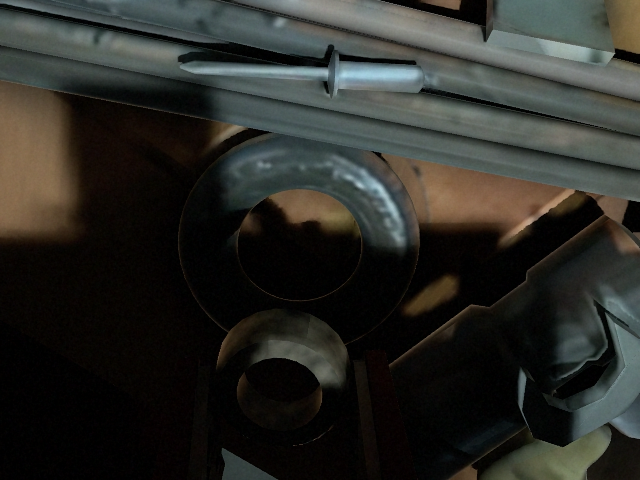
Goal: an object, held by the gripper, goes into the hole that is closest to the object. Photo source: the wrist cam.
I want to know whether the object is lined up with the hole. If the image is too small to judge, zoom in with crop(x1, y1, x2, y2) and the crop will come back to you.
crop(90, 90, 480, 480)
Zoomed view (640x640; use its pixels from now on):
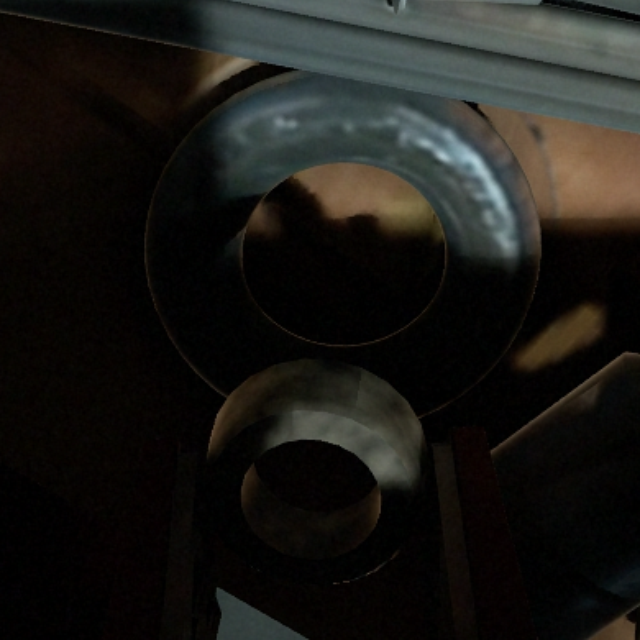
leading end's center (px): (318, 455)
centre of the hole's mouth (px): (344, 272)
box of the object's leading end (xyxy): [210, 358, 427, 546]
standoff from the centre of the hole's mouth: 32.6 mm
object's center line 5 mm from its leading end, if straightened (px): (318, 482)
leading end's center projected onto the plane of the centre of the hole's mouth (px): (320, 317)
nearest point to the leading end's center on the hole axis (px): (348, 402)

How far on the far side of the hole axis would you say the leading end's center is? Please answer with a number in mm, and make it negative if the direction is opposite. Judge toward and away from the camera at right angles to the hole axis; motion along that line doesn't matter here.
6.4

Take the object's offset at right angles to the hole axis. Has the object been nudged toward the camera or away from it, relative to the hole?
Away from it

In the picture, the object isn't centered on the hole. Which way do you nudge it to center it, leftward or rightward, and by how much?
Rightward, 3.1 mm

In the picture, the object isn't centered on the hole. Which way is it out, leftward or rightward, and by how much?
Leftward, 3.1 mm

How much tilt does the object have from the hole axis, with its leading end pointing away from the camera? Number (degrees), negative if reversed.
1.0

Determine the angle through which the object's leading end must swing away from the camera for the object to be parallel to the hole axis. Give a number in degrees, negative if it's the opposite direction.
-1.0

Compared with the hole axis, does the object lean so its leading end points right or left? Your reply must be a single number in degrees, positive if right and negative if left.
4.8

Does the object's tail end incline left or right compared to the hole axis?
left
